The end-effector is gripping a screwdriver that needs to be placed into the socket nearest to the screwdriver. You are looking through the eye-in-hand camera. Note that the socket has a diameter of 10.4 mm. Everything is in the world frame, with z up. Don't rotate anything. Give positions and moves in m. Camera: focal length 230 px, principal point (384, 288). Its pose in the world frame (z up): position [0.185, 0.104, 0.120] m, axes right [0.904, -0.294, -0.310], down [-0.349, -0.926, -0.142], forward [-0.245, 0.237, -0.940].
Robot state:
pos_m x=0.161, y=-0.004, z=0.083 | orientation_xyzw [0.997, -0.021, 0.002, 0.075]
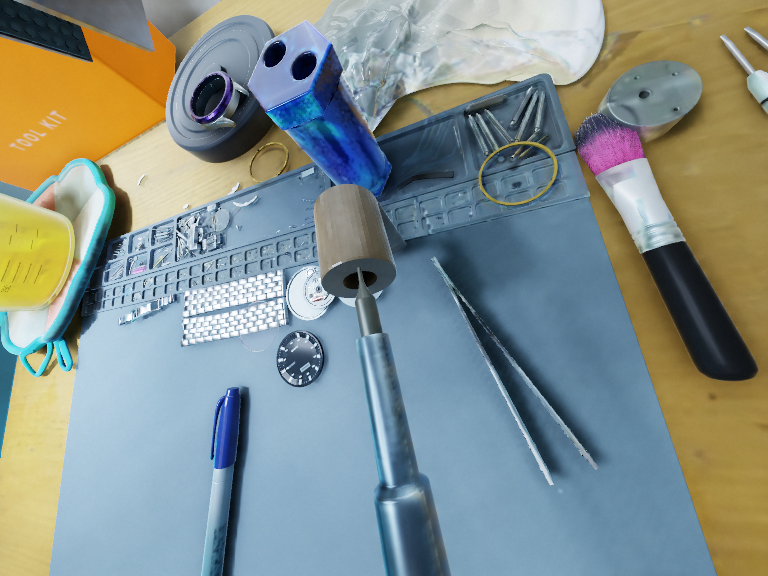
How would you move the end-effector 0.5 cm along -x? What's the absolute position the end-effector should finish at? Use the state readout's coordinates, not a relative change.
x=0.156, y=-0.004, z=0.083

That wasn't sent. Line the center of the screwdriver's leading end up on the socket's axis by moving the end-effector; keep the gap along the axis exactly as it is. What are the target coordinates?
x=0.157, y=-0.006, z=0.074
